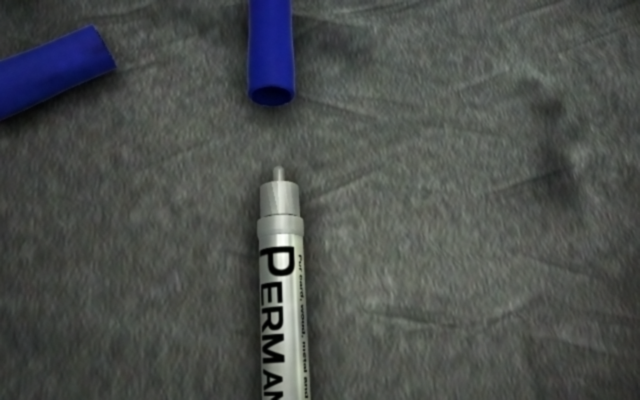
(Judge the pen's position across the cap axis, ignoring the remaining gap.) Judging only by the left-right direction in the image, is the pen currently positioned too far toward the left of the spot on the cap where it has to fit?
No

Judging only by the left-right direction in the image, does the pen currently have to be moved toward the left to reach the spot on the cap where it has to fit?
Yes

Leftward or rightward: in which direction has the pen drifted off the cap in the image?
Rightward

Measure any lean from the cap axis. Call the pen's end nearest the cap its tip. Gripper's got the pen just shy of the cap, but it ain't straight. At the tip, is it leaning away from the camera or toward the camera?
Away

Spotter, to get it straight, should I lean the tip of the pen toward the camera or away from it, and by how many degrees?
Toward the camera, 3°
